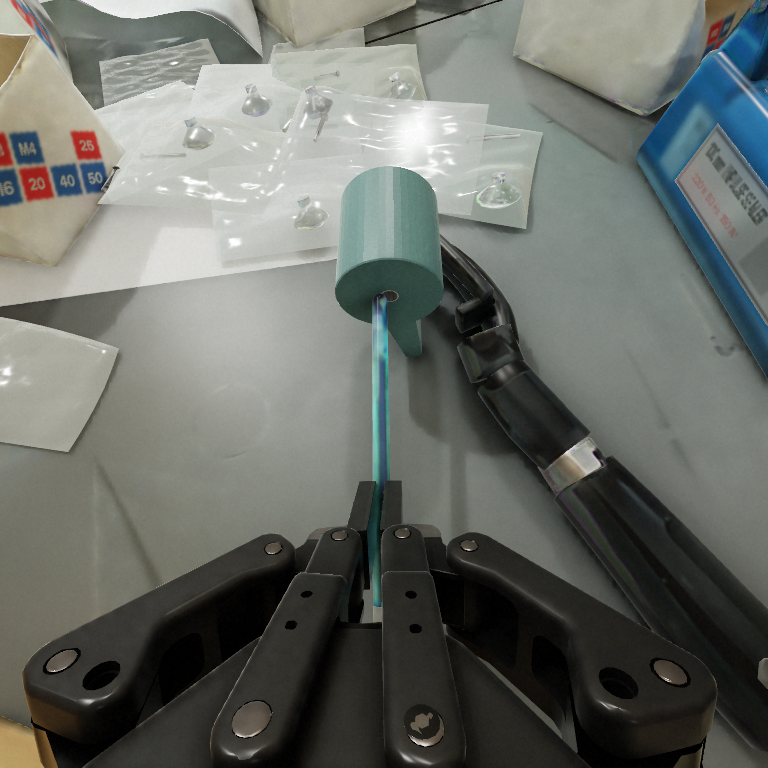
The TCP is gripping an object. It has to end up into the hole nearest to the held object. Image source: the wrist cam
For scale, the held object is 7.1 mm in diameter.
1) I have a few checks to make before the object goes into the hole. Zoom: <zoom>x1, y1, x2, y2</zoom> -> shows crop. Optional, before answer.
<zoom>330, 280, 430, 380</zoom>
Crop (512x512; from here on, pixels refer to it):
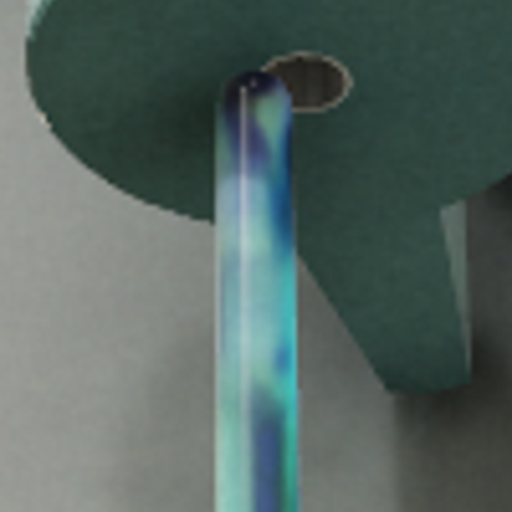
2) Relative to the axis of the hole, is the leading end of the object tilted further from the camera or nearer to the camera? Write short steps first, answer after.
If it were straight, the object would be seen about 53° from end-on
It's seen about 58° from end-on
Its tail end leans 58 - 53 = 5° further from the camera, so its leading end points nearer to the camera
Final answer: nearer
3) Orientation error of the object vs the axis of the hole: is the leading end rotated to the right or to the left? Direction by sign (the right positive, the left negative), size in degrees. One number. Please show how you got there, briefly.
Leading end at (254, 86)
30 mm back along its center line: (257, 377)
If it were straight, that would be at (252, 364)
The difference has a component of 4.8 px to the right
At about 11.26 px/mm, that's 4.8 / 11.26 = 0.4 mm
Its tail end leans asin(0.4 / 30) = 1° that way, so its leading end points to the left
Final answer: -1
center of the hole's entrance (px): (303, 83)
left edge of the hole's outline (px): (259, 83)
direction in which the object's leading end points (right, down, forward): [-0.01, -0.94, 0.34]
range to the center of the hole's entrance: 20.0 cm
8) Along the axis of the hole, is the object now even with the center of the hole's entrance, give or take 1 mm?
yes
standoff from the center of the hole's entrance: 0.3 mm
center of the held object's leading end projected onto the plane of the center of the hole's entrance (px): (254, 83)
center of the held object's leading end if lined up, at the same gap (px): (303, 86)
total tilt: 5°
